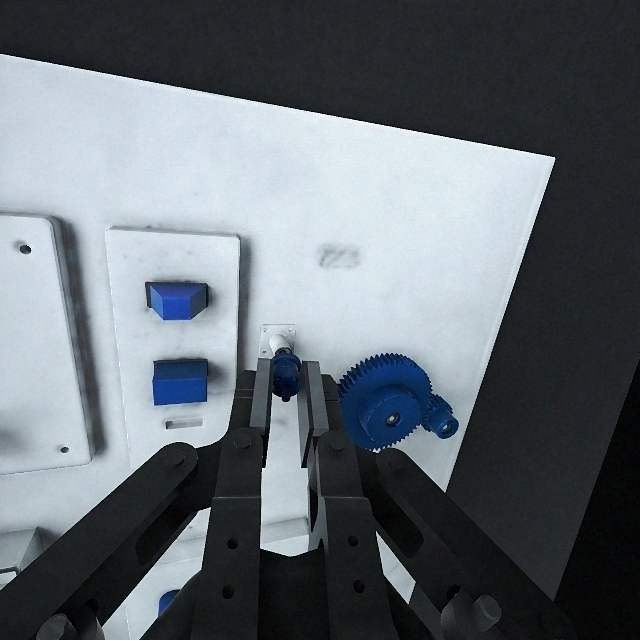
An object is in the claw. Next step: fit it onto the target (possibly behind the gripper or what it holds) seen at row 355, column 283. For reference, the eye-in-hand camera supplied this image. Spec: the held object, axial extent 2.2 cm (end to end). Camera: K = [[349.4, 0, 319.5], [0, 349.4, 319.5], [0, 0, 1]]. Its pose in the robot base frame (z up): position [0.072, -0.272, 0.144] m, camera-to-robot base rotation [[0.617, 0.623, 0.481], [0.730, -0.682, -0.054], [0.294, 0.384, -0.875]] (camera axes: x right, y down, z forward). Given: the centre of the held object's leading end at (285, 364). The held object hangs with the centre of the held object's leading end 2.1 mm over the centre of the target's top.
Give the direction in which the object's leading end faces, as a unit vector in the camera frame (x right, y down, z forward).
[-0.10, -0.56, 0.83]

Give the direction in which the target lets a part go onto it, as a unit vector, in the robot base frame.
[0.00, 0.00, -1.00]

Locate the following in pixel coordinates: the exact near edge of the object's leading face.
(279, 352)

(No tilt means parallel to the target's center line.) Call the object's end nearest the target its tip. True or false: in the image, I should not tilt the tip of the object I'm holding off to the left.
False

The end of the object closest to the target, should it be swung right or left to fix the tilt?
It should be swung left.

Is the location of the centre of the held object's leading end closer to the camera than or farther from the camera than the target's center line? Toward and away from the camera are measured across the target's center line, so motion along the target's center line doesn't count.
Farther

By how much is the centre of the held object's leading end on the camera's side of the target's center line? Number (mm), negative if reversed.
-3.3

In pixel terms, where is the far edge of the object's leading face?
(290, 375)

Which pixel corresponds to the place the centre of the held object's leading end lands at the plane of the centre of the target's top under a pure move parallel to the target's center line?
(284, 362)

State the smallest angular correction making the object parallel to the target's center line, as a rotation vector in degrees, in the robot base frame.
[-15, -1, 0]

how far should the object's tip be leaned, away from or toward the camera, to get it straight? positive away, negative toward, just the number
+6.6°

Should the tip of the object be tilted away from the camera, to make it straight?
Yes

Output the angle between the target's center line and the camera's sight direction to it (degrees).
31.0°
